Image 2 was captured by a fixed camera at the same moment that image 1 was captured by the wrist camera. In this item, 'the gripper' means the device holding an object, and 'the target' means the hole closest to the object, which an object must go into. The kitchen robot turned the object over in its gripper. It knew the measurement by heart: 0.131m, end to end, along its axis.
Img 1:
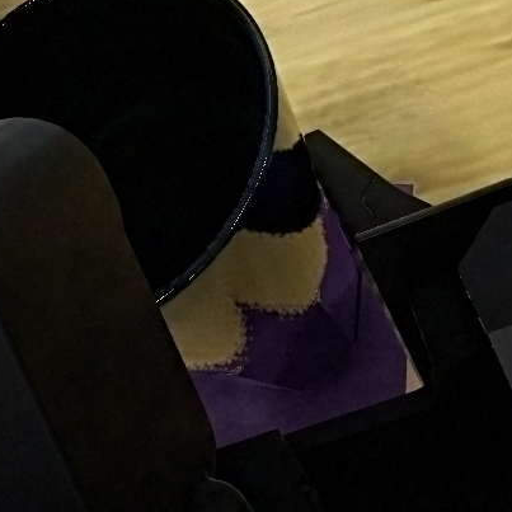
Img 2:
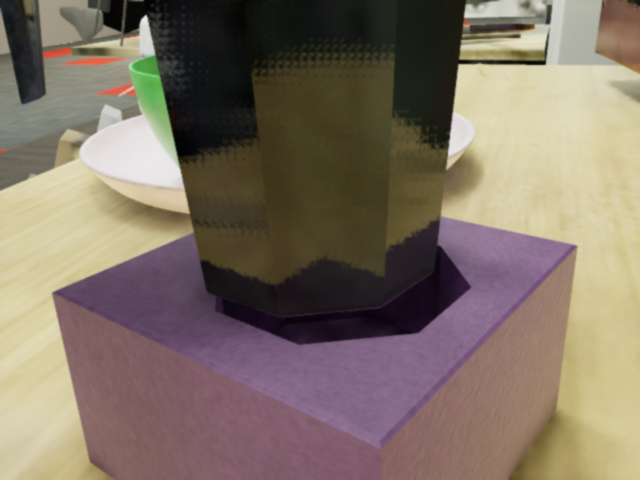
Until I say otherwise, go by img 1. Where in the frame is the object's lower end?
(278, 302)

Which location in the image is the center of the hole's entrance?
(272, 292)

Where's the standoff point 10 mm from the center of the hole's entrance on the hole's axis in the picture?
(264, 282)

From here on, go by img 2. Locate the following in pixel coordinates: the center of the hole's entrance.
(338, 275)

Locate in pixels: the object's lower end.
(317, 268)

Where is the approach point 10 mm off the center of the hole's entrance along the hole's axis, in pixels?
(336, 236)

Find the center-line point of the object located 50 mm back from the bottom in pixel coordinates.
(305, 44)

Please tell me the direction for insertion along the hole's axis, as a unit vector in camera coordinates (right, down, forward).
[0.04, 0.92, 0.39]

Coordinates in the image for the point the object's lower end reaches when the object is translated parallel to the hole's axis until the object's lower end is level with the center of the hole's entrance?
(317, 276)

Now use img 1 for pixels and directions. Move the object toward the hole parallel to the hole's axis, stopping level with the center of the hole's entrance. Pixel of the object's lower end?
(280, 304)

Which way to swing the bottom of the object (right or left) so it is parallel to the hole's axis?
left

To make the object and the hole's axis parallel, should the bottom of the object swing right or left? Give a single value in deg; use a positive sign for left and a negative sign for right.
+3

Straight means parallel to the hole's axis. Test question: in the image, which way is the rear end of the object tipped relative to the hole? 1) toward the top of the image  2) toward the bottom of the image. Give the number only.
2

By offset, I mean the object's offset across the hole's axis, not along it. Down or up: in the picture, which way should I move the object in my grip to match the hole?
up

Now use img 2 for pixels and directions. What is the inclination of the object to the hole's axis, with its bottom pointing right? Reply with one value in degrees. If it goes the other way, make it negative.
+1
